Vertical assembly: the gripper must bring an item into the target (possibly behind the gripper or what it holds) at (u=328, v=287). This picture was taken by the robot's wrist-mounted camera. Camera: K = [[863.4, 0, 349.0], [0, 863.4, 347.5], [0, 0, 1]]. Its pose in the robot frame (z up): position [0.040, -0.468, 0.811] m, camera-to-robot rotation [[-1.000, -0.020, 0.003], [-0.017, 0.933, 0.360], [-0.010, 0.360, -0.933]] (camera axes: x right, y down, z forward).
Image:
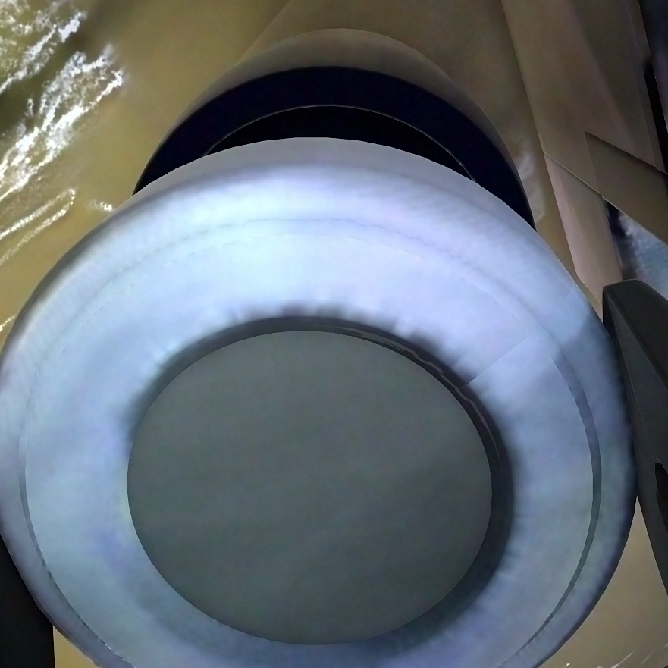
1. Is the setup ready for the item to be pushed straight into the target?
No. Move the item 4 mm farther from the camera. Then push it straight in.

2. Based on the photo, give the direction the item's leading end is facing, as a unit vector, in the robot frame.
[-0.01, -0.02, -1.00]

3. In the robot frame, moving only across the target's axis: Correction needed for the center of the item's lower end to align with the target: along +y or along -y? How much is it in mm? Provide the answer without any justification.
+y, 4 mm

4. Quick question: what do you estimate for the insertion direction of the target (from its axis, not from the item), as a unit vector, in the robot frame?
[0.00, 0.00, -1.00]

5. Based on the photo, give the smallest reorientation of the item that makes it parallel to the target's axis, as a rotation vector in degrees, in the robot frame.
[1, -1, 0]
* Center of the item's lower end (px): (317, 426)
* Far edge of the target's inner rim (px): (312, 444)
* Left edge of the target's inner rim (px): (151, 269)
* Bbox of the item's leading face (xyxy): [34, 137, 603, 651]
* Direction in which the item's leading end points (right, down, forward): [0.02, -0.38, 0.92]
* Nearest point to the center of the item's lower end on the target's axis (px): (309, 463)
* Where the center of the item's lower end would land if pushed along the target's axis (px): (333, 263)
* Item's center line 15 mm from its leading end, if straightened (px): (310, 501)
